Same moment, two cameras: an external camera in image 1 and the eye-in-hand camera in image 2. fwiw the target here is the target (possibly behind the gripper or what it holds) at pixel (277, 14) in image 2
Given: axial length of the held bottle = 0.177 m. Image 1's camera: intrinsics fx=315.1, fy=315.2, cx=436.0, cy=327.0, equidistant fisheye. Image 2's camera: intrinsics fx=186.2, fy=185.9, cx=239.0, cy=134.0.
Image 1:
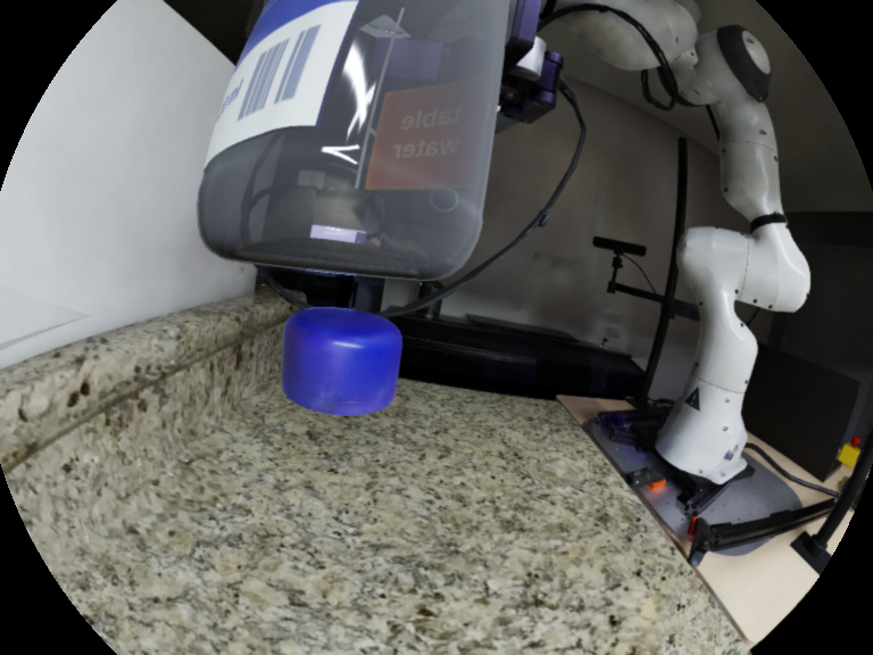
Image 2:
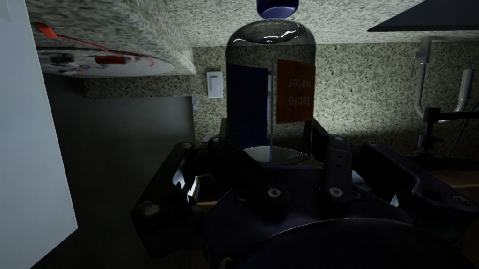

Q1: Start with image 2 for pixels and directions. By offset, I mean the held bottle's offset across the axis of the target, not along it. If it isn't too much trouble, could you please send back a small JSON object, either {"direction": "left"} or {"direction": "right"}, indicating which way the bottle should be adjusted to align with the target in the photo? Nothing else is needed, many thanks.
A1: {"direction": "right"}
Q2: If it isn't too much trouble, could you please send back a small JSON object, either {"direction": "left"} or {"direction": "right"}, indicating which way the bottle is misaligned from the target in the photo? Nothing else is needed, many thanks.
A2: {"direction": "left"}
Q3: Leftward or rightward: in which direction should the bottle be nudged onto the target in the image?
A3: Rightward
